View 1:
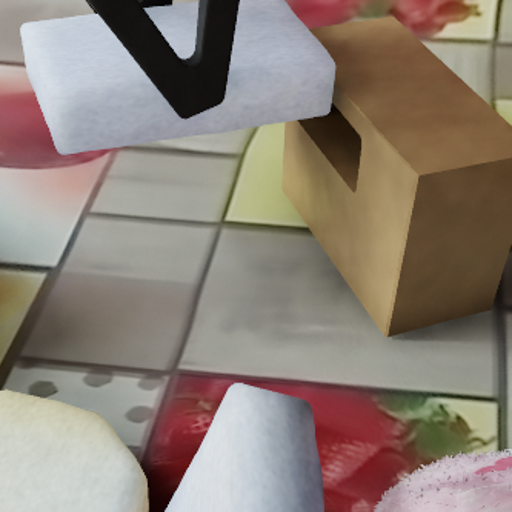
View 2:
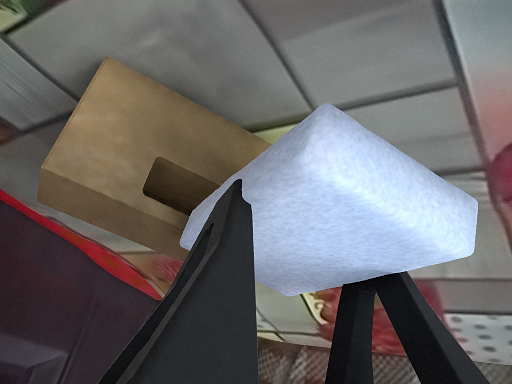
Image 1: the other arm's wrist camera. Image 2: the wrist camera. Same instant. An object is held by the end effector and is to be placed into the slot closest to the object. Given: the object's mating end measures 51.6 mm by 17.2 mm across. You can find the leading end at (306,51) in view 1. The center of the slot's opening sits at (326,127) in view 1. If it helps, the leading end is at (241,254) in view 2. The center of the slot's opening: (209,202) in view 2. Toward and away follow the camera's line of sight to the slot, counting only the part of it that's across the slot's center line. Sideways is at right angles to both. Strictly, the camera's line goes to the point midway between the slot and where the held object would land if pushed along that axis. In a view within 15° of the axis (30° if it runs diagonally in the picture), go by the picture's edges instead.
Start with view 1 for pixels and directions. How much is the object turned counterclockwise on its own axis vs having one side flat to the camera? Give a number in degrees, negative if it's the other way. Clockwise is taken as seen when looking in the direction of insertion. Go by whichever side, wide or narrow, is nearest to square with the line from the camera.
-25

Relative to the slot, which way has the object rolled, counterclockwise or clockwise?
clockwise

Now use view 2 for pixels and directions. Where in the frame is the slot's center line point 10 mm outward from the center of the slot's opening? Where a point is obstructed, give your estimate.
(218,194)

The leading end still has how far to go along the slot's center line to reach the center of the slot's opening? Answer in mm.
0.9 mm

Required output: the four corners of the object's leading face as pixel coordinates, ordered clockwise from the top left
(191,209), (298,262), (288,299), (176,246)

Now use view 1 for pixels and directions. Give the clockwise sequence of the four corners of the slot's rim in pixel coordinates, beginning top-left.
(299,63), (363,137), (355,195), (295,119)

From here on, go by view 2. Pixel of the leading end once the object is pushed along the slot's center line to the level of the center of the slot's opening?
(240,255)

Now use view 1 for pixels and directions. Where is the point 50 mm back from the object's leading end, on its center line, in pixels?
(160,70)

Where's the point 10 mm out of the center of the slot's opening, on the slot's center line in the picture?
(298,132)

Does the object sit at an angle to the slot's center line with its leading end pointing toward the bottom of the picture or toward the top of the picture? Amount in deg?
down, 1 deg

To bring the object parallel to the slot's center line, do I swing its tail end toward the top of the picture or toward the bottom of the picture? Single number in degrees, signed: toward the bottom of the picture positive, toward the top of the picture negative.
1

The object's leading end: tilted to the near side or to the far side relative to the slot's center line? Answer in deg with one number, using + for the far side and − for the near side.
0

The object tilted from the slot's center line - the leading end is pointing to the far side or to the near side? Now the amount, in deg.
0 deg

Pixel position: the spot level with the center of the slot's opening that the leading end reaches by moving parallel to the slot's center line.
(308,51)
